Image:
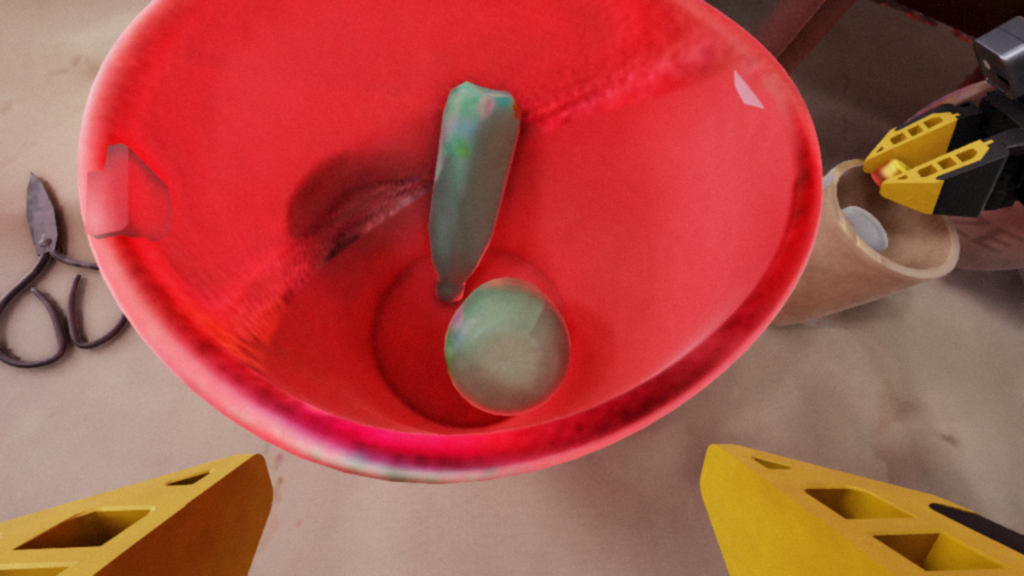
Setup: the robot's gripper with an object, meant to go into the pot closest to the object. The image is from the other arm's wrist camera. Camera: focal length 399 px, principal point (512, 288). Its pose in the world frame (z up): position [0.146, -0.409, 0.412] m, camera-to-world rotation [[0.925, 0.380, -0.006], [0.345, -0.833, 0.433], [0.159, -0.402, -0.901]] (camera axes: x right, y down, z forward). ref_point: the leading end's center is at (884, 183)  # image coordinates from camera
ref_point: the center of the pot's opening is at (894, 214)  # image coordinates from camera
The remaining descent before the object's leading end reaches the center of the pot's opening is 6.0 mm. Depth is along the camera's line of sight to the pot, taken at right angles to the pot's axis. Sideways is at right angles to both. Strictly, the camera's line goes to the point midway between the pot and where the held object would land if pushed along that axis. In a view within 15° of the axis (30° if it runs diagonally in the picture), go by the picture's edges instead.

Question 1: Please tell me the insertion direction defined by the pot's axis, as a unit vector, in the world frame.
[0.00, 0.00, -1.00]

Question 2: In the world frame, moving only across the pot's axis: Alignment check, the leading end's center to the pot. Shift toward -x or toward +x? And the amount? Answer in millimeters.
14.0 mm +x

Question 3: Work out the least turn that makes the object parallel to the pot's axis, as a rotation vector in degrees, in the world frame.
[11, -7, 0]

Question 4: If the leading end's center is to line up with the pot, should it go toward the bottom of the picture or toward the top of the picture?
Down

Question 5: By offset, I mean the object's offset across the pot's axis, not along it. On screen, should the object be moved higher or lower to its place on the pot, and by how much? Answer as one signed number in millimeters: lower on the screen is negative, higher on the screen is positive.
-27.0 mm

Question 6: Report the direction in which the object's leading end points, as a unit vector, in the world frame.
[-0.12, -0.19, -0.97]

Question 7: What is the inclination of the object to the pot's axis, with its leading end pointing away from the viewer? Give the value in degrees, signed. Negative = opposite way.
-13

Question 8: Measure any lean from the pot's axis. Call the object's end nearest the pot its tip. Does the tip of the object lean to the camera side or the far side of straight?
It leans to the camera side, by 13°.

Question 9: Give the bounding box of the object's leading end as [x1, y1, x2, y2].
[870, 171, 899, 196]

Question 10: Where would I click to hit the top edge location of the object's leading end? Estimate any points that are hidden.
(871, 171)

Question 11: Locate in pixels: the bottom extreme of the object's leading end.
(898, 196)

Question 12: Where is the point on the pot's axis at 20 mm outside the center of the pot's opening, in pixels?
(918, 200)

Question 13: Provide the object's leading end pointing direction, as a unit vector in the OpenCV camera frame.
[-0.33, 0.50, 0.80]

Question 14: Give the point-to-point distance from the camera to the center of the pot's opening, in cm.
50.4 cm

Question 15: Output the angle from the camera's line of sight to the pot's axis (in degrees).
61

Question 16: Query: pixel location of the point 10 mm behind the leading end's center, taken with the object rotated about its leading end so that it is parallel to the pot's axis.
(896, 176)

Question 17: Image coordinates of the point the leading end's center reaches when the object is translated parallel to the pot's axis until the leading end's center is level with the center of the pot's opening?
(878, 187)
